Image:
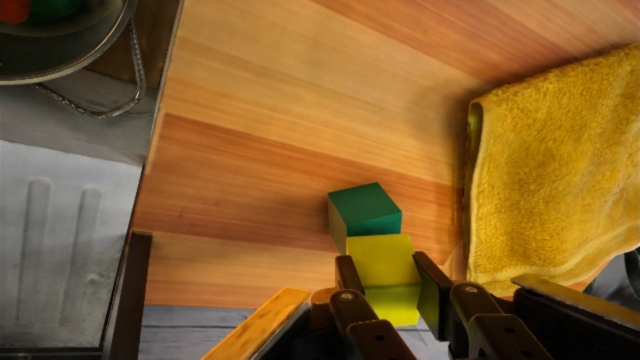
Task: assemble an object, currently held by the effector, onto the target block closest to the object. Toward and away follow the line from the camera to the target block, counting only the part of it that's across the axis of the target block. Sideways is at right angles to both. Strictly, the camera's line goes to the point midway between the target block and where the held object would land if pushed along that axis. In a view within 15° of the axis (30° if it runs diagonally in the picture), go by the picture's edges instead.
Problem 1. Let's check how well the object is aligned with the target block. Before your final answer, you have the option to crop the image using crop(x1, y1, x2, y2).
crop(280, 170, 440, 330)
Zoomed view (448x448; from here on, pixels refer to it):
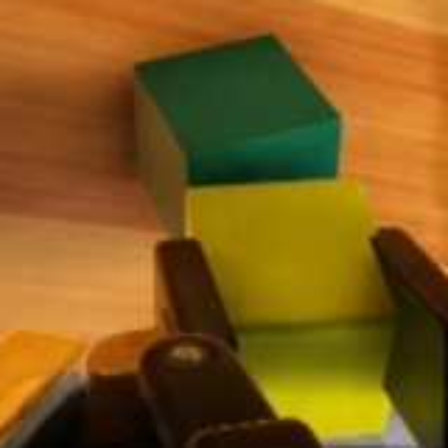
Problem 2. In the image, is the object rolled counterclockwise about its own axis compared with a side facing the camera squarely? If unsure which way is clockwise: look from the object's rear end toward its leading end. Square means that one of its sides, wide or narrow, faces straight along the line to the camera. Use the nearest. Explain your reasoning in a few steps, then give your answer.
Across its leading end, its midline runs from (184, 246) to (350, 236)
Square to the camera, that would run from (186, 258) to (350, 224)
So it's rolled about 12° clockwise
Answer: No
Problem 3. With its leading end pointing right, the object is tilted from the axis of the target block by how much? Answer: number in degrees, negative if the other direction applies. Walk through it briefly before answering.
Leading end at (267, 241)
20 mm back along its center line: (289, 335)
If it were straight, that would be at (320, 327)
The difference has a component of 30.7 px left
At about 6.28 px/mm, that's 30.7 / 6.28 = 4.9 mm
Its rear end leans asin(4.9 / 20) = 14° that way, so its leading end points right
Answer: 14
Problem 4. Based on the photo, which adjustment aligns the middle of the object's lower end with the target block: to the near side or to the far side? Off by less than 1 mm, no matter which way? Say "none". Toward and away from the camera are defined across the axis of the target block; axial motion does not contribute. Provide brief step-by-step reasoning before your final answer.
Leading end at (267, 241), target block at (265, 200)
Gap along the axis ≈ 6.2 mm
Pushed straight on, it lands at (253, 218)
Its miss has a component of 8.7 px to the far side
Scale that way ≈ 3.72 px/mm
Offset = 8.7 / 3.72 = 2.3 mm
Answer: Near side
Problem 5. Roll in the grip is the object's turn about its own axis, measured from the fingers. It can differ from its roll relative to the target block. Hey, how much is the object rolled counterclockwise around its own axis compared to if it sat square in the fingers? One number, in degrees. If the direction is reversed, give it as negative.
2
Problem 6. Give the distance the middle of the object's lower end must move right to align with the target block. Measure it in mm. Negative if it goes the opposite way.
3.5
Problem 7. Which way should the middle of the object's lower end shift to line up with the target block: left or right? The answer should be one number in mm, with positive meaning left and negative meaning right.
-3.5
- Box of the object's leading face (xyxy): [183, 175, 359, 301]
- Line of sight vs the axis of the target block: 49°
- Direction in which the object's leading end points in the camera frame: [-0.05, -0.58, 0.81]
